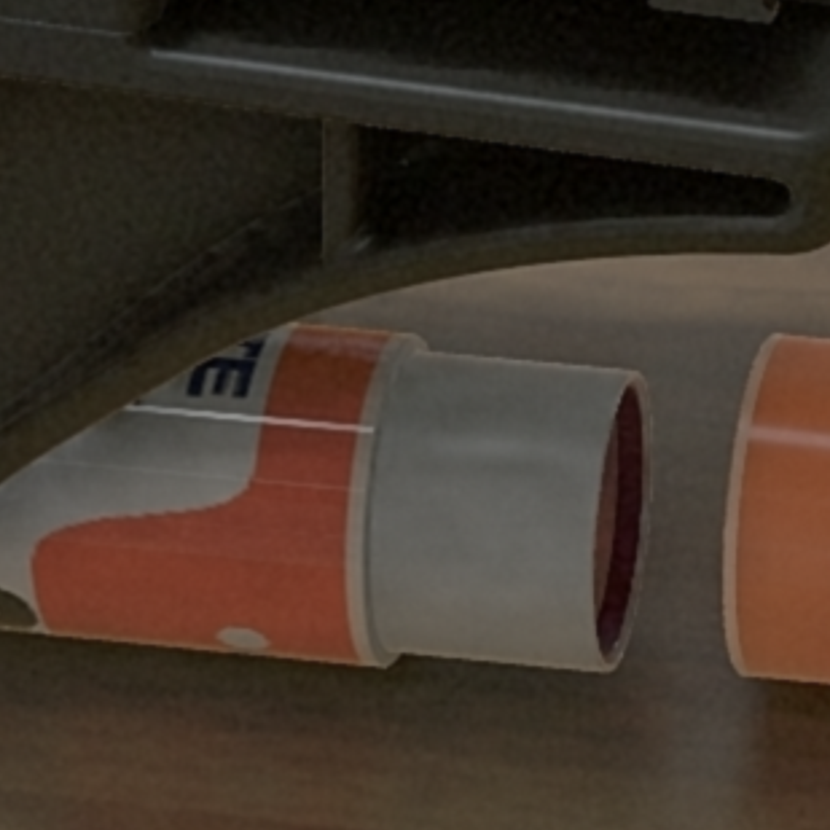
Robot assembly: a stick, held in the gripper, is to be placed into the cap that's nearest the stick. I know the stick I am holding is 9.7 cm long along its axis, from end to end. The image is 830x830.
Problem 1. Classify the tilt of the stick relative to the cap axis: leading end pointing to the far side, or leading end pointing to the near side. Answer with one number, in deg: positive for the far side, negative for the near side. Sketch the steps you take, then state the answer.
Leading end at (623, 521)
30 mm back along its center line: (256, 487)
If it were straight, that would be at (258, 486)
The difference has a component of 2.3 px to the near side
At about 3.1 px/mm, that's 2.3 / 3.1 = 0.7 mm
Its rear end leans asin(0.7 / 30) = 1° that way, so its leading end points to the far side
Final answer: 1

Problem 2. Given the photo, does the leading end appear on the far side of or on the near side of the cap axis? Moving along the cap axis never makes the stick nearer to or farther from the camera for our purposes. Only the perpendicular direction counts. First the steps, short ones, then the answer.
Leading end at (623, 521), cap at (758, 504)
Gap along the axis ≈ 9.9 mm
Pushed straight in, it lands at (745, 533)
Its miss has a component of 9.8 px to the near side
Scale that way ≈ 2.35 px/mm
Offset = 9.8 / 2.35 = 4.2 mm
Final answer: Near side

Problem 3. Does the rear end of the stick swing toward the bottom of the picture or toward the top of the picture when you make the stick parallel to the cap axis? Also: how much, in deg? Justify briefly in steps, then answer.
Leading end at (623, 521)
30 mm back along its center line: (256, 487)
If it were straight, that would be at (258, 486)
The difference has a component of 0.9 px toward the bottom of the picture
At about 12.5 px/mm, that's 0.9 / 12.5 = 0.1 mm
Its rear end leans asin(0.1 / 30) = 0° that way
Final answer: 0°
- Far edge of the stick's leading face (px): (650, 524)
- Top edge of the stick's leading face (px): (637, 370)
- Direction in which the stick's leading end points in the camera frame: [0.98, 0.10, -0.18]
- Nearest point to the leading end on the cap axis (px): (636, 493)
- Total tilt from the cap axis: 1°
